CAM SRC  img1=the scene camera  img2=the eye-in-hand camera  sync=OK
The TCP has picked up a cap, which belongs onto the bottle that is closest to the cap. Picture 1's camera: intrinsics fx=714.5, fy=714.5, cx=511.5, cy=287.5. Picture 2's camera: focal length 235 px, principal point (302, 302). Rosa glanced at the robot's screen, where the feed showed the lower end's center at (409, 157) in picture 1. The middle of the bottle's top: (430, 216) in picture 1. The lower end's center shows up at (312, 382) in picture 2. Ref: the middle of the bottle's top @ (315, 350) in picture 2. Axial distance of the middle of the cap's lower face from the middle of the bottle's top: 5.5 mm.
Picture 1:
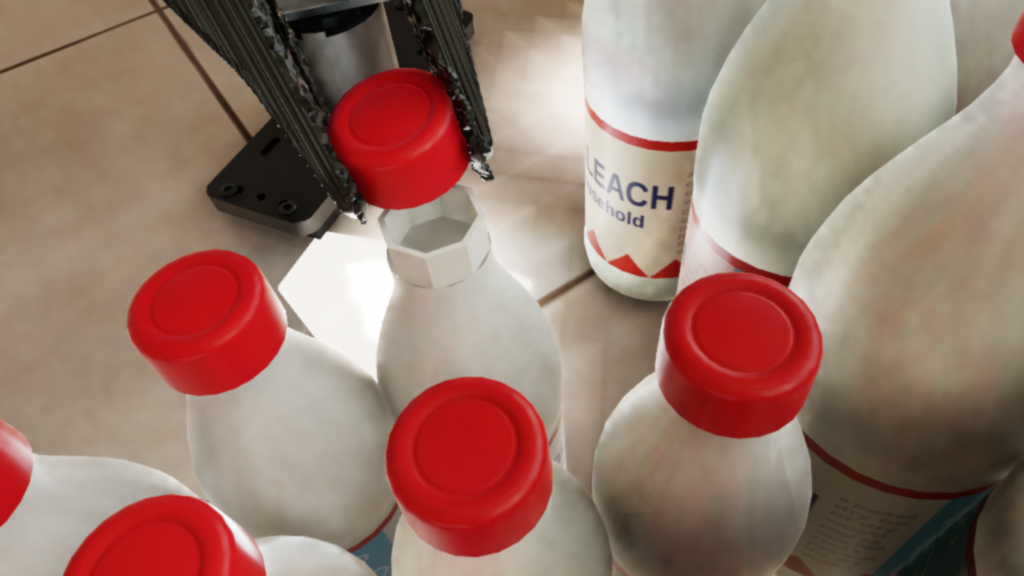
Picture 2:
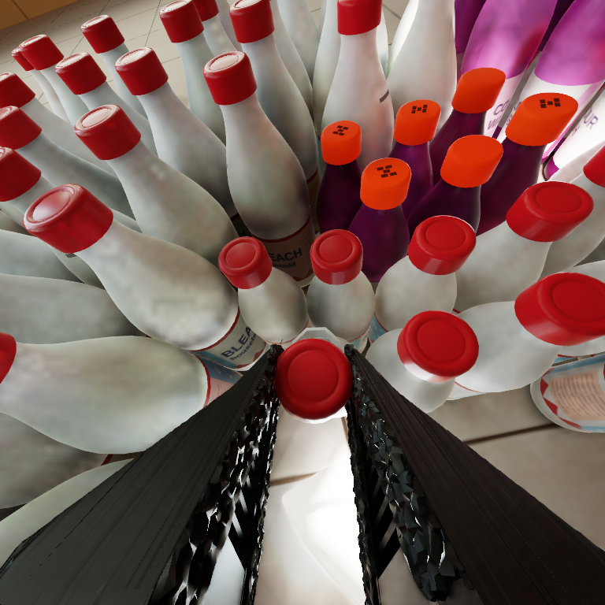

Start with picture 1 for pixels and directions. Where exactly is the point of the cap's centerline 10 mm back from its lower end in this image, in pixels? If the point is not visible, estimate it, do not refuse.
(395, 127)
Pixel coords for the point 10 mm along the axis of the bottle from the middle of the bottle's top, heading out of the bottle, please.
(422, 184)
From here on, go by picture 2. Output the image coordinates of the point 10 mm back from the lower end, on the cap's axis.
(313, 377)
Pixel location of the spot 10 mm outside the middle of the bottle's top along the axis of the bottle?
(312, 344)
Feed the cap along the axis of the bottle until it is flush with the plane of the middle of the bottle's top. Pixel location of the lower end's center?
(314, 384)
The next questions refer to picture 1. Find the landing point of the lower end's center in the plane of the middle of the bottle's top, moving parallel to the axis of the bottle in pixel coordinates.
(414, 175)
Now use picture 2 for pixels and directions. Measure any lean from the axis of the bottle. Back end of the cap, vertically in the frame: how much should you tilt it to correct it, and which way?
4°, down
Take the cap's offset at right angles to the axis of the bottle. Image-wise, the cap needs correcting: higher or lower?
Higher
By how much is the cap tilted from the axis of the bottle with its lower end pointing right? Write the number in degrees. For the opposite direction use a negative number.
-8
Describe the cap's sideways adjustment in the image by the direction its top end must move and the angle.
Left, 8°
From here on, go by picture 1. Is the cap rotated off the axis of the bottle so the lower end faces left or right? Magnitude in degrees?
Right, 8°
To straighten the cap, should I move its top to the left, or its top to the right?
Top to the right
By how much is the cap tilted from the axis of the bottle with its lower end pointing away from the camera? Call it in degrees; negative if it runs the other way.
5
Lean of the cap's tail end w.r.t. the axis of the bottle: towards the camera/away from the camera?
Towards
